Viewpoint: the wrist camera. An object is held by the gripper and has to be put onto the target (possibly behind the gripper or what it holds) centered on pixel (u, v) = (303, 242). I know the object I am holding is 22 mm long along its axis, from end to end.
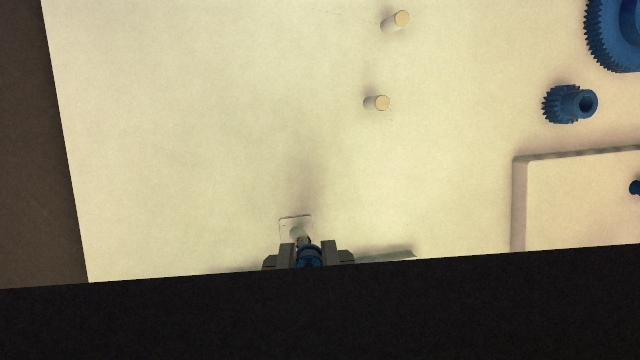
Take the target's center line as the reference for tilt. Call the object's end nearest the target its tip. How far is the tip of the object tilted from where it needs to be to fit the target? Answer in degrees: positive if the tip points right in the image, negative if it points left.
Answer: +13.0°
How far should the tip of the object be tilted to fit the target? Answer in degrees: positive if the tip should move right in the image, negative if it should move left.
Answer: -13.0°
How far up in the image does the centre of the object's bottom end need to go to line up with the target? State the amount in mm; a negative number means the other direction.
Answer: 6.2
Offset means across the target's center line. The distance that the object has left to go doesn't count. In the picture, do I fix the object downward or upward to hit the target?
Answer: Fix it upward in the picture.
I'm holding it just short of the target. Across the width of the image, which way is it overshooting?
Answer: To the right.
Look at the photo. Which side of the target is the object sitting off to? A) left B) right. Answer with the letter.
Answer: B
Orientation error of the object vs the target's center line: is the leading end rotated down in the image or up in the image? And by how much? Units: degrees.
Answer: up, 1.2 degrees
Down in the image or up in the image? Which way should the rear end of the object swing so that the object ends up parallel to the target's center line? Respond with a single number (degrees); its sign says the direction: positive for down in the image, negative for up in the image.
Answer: -1.2
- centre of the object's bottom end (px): (309, 256)
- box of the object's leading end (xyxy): [294, 243, 324, 270]
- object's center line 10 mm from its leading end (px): (309, 264)
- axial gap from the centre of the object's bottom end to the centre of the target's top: 3.1 mm
